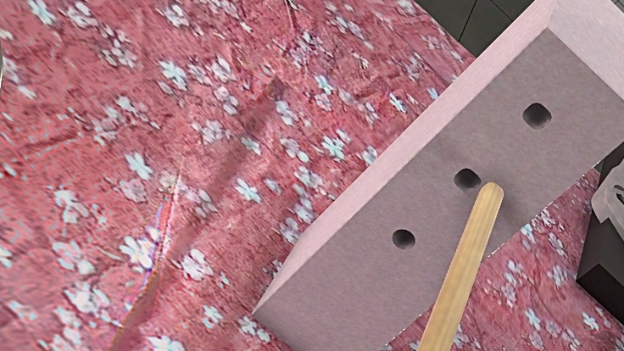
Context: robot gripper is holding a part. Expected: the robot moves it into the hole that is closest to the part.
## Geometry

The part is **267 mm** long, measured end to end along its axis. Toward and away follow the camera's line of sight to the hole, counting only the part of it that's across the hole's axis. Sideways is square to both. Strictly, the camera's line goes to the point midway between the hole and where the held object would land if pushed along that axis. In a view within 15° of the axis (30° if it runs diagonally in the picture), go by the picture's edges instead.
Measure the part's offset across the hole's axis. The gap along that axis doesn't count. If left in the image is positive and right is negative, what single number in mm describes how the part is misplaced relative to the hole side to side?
-8 mm
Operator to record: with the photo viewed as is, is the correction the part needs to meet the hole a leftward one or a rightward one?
Leftward
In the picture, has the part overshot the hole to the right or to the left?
It has overshot to the right.
